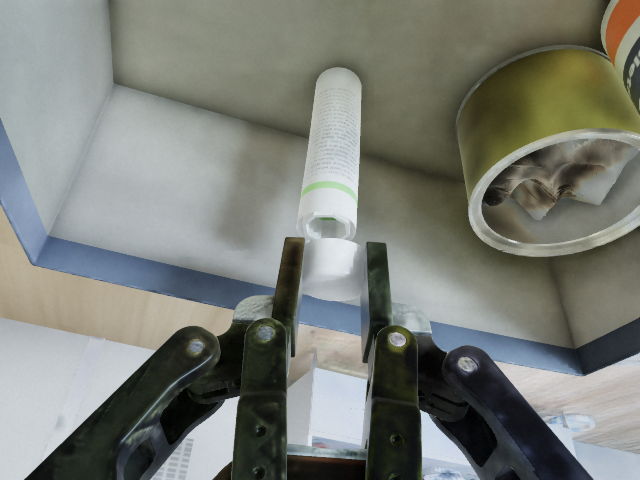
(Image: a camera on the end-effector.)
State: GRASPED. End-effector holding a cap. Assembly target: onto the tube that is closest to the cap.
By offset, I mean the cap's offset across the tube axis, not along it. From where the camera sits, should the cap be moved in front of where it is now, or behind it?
behind

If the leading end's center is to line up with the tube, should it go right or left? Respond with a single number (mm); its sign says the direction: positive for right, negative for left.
-3.8

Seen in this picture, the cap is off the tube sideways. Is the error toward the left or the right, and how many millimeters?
Toward the right, 3.8 mm

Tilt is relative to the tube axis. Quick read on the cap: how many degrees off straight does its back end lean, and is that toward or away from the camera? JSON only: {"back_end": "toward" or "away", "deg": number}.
{"back_end": "away", "deg": 5}

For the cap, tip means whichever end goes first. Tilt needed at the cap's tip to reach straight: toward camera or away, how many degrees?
Away, 5°

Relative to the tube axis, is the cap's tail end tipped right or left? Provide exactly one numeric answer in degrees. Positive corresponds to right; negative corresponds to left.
-1

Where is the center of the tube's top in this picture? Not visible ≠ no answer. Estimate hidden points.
(326,229)

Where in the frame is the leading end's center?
(334,254)

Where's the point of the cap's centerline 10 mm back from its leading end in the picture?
(332,278)

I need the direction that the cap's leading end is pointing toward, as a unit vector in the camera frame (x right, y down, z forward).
[0.08, -0.85, 0.52]

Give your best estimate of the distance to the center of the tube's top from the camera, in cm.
18.7 cm

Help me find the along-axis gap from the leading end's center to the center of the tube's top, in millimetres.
15.0

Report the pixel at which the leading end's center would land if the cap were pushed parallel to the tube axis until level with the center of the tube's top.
(336,223)

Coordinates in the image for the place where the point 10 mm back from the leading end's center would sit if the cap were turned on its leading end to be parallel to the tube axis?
(332,277)

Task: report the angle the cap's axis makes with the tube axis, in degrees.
6
